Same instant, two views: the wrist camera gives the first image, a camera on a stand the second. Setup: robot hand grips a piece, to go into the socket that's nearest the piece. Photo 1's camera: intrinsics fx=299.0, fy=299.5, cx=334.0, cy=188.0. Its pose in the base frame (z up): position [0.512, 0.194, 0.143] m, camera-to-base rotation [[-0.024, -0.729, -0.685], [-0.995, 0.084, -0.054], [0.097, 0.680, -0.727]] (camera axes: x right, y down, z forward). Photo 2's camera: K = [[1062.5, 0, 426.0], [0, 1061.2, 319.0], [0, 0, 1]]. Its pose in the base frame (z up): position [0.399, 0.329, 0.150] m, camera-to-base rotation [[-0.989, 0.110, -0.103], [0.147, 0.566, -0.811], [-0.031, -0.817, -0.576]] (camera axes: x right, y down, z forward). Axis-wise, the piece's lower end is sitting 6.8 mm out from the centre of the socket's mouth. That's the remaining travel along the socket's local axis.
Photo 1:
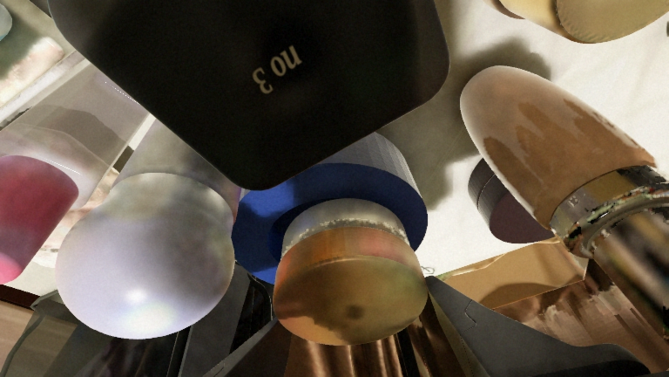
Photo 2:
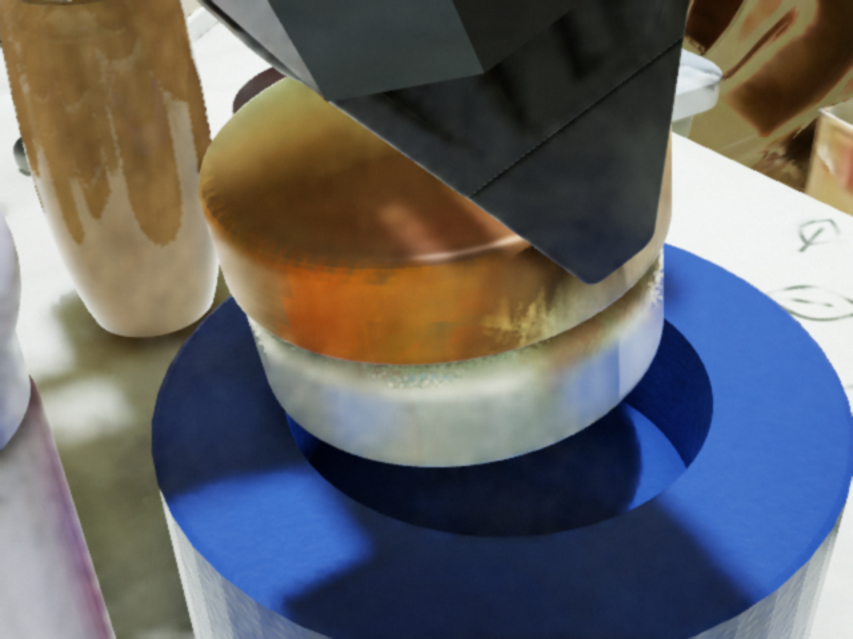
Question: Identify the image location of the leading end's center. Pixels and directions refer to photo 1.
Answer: (344, 245)
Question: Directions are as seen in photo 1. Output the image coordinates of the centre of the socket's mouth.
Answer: (329, 241)
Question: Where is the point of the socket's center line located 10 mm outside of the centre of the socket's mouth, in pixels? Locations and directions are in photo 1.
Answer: (331, 256)
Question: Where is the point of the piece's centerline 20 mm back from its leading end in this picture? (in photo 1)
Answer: (347, 274)
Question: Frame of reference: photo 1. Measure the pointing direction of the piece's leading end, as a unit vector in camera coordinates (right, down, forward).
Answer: [-0.05, -0.59, 0.81]
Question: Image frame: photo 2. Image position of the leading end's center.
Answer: (460, 324)
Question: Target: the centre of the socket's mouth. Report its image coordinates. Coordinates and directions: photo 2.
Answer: (496, 380)
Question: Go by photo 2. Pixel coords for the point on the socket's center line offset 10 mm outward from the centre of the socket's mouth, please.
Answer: (496, 332)
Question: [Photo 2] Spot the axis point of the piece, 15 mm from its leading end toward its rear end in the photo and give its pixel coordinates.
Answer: (449, 254)
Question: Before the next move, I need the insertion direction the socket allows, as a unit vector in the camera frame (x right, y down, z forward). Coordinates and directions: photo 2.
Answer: [0.03, 0.82, 0.58]
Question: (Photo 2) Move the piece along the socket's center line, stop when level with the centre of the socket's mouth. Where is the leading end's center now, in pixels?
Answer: (461, 356)
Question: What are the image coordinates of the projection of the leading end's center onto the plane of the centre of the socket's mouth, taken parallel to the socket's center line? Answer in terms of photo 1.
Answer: (343, 235)
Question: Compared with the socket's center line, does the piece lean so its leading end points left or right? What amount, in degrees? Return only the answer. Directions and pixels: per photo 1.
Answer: 2.0° right
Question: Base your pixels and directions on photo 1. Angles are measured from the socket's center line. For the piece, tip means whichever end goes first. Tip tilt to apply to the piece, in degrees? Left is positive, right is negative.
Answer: +2.0°
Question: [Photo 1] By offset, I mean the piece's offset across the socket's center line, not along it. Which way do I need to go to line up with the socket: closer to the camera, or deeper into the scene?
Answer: Deeper into the scene.
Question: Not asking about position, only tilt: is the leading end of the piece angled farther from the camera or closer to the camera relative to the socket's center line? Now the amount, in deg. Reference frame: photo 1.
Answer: 7.0° farther
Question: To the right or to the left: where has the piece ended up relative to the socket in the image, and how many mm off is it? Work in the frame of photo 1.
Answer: To the right, 8.1 mm
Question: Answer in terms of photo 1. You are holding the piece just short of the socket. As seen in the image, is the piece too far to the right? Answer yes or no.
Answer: Yes
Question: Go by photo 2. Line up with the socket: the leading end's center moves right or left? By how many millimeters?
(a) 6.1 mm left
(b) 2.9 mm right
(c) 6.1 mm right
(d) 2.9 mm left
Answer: c
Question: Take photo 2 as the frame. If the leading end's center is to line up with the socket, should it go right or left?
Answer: right
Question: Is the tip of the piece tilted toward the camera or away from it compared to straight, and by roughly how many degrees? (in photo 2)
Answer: Away from the camera, 3.7°
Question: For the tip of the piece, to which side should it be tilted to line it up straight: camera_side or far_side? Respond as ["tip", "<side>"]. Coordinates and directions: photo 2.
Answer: ["tip", "camera_side"]
